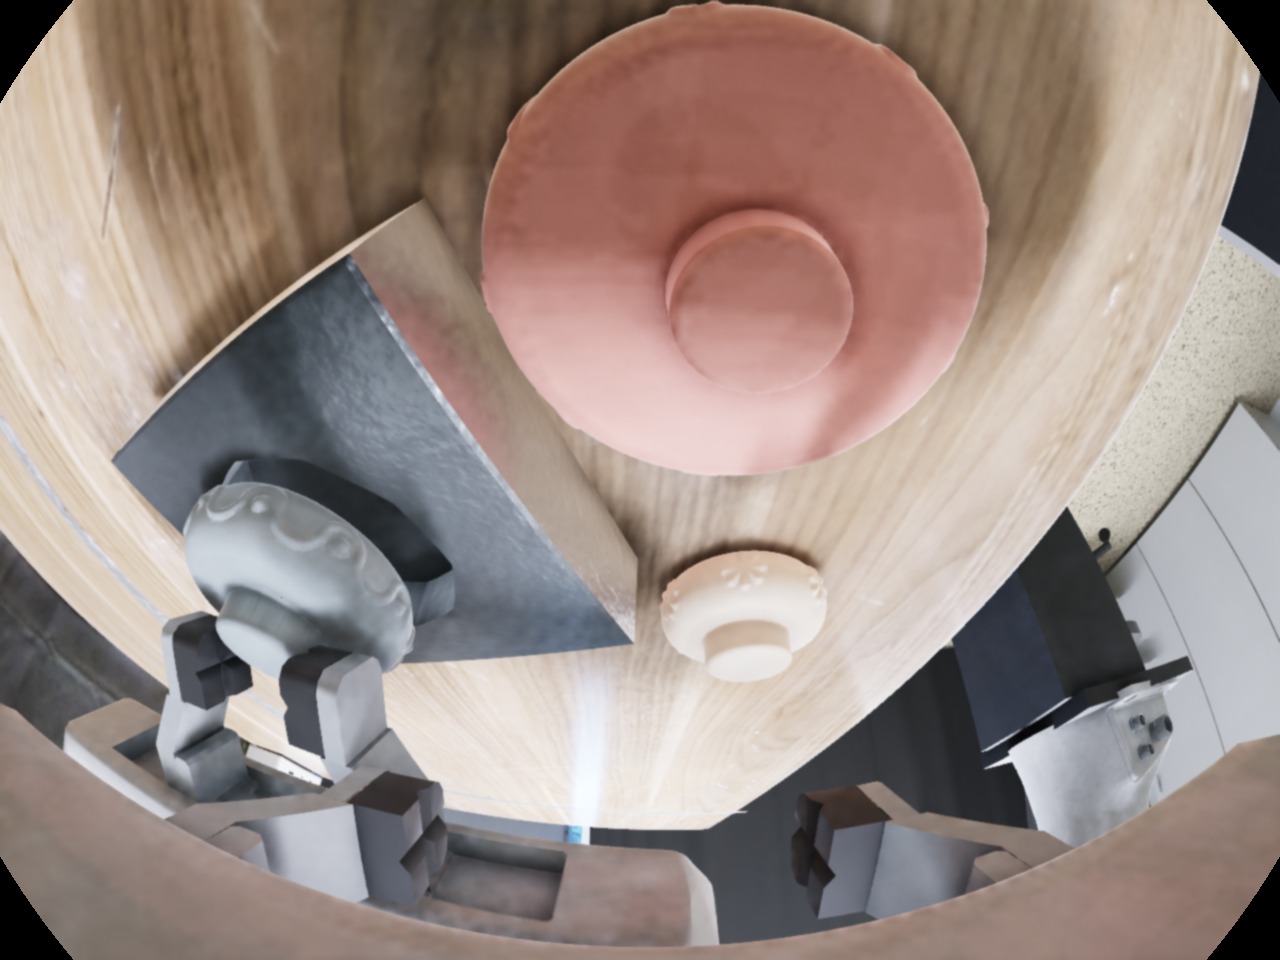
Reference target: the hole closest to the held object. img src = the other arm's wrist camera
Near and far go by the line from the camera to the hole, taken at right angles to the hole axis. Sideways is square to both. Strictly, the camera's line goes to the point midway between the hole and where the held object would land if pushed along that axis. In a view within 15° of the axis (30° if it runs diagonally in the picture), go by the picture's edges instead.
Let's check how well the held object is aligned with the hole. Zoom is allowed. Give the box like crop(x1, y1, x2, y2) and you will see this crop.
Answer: crop(80, 240, 580, 740)
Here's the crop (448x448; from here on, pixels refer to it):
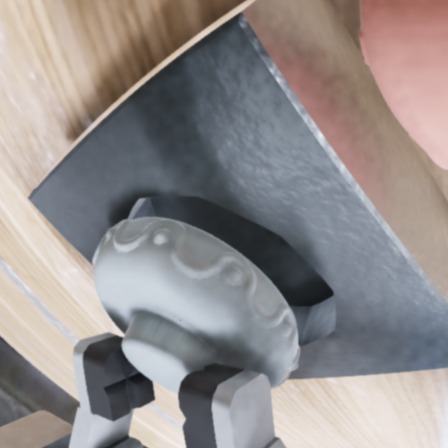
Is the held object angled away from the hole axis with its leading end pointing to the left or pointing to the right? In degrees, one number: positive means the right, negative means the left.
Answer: 3
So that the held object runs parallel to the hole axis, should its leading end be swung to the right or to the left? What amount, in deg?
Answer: 3 deg left
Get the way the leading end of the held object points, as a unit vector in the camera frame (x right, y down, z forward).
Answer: [0.04, -0.66, 0.75]
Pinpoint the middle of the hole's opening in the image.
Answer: (224, 284)
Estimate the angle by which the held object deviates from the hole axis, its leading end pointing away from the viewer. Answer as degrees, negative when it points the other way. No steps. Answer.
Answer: 2
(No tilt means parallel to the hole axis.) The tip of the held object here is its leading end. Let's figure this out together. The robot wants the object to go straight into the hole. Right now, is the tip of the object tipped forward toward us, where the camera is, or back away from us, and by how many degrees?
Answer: Back away from us, 2 degrees.
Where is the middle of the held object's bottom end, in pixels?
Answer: (205, 290)
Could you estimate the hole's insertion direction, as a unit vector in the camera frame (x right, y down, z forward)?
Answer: [0.03, -0.71, 0.71]
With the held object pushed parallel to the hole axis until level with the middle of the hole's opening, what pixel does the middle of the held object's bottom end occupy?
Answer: (209, 280)
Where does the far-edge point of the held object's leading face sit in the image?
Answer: (190, 326)
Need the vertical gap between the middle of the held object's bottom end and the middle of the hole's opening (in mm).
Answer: 3
